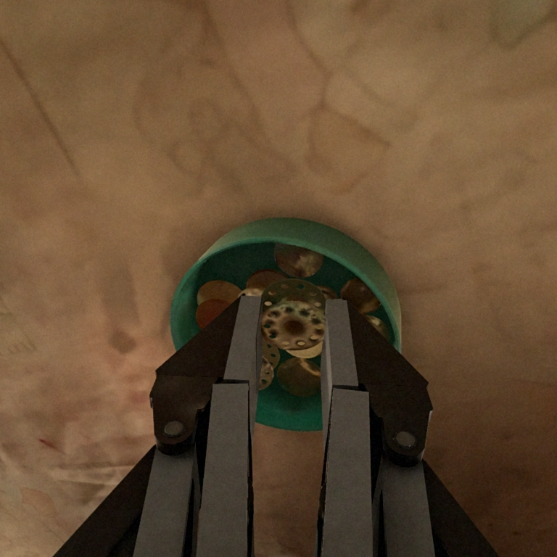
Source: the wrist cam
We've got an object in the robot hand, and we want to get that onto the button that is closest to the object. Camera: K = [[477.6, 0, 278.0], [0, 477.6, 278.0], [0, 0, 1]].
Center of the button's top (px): [297, 257]
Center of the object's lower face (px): [292, 303]
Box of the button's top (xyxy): [273, 233, 322, 278]
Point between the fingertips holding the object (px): [292, 336]
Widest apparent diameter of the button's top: 51 px
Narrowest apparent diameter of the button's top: 44 px
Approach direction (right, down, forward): [0.23, -0.50, 0.84]
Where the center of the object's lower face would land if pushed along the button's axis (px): [306, 267]

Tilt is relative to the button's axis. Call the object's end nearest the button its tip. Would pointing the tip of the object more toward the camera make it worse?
Yes

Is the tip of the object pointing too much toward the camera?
Yes

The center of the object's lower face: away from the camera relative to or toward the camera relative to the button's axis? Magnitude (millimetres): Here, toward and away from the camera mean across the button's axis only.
Away, 3 mm
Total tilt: 14°
